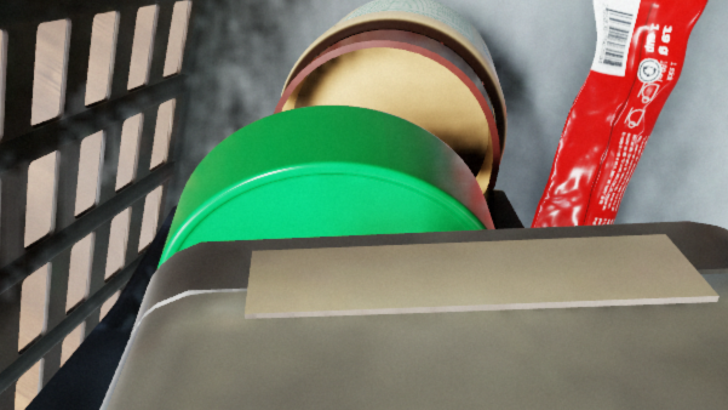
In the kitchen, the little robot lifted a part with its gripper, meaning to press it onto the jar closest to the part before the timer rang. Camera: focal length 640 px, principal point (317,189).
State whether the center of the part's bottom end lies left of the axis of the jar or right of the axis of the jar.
left
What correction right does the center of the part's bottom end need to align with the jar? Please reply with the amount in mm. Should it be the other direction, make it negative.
+3.7
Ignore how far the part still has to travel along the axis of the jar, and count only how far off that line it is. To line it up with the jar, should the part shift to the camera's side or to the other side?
the camera's side
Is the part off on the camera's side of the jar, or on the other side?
the other side
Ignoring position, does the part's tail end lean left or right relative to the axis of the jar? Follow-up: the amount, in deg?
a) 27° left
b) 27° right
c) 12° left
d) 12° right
d
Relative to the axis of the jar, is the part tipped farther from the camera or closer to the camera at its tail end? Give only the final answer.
farther
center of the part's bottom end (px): (331,248)
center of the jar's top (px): (379,158)
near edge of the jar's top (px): (419,45)
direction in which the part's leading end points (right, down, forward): [0.02, -0.53, 0.85]
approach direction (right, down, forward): [0.19, -0.36, 0.91]
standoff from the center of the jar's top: 35.8 mm
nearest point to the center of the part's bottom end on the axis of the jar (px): (362,214)
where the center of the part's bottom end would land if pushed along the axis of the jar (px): (354,187)
